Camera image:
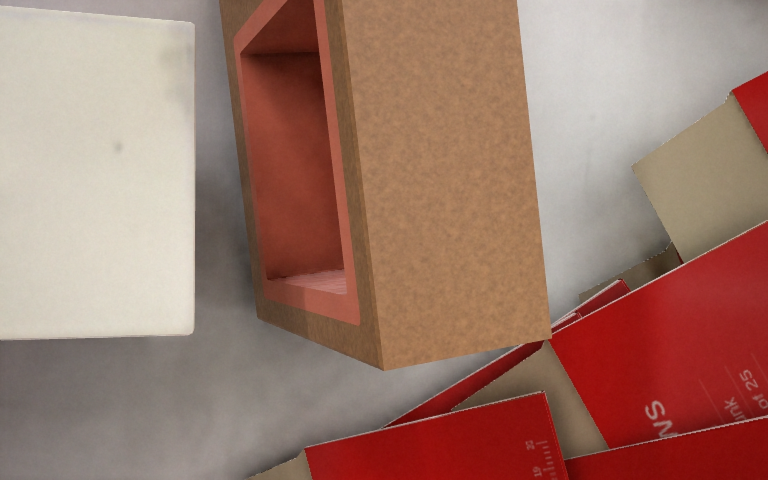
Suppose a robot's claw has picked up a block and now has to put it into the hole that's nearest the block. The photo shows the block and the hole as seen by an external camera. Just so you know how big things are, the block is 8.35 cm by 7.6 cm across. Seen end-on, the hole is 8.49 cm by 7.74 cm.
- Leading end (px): (185, 191)
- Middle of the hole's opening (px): (284, 154)
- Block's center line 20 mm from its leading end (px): (112, 189)
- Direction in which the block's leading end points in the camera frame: [0.95, 0.01, 0.30]
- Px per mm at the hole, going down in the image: 3.5
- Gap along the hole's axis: 28 mm
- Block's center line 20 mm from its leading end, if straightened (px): (113, 198)
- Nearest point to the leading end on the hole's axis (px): (187, 162)
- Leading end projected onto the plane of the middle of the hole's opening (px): (278, 182)
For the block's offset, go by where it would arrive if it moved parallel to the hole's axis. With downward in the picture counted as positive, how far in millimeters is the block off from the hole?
+8 mm
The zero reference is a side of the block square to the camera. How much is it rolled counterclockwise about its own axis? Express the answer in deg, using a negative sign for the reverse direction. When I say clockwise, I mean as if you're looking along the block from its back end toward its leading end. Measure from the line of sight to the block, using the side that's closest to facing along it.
4.7
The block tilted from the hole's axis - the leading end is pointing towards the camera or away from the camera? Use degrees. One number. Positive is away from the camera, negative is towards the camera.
-4.8
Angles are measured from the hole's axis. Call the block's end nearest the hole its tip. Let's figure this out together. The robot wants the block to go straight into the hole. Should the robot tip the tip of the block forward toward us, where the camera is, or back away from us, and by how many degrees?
Back away from us, 4.8 degrees.
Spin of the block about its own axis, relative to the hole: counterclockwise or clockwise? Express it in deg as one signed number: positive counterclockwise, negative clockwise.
1.5
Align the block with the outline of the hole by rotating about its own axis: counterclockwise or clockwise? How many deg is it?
1.5° clockwise
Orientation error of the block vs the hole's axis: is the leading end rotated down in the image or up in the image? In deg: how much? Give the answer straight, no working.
7.0° down
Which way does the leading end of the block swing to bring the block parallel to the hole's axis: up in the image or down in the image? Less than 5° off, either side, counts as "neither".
Up
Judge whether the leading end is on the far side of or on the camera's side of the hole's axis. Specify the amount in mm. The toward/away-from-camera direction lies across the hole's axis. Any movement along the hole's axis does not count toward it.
11 mm to the far side
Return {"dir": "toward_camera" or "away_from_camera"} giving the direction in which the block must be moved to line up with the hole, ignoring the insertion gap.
{"dir": "toward_camera"}
